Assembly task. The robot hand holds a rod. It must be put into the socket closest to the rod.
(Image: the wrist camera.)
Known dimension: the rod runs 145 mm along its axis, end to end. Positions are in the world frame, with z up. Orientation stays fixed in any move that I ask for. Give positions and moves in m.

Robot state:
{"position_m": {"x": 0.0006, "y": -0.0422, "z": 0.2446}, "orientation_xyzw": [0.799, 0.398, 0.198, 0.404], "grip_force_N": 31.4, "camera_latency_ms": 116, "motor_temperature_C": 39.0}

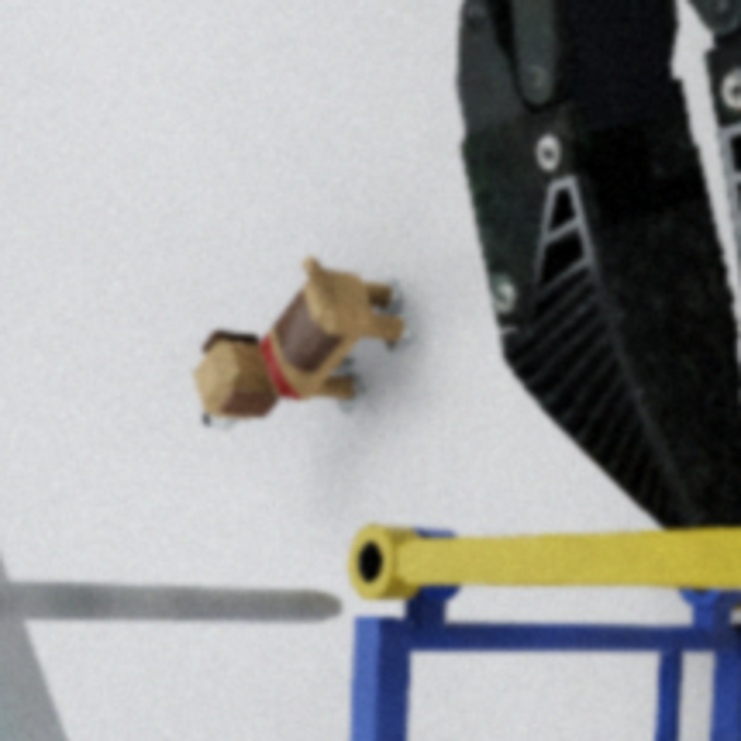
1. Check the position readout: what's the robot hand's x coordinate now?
0.0006 m

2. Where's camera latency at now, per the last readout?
116 ms
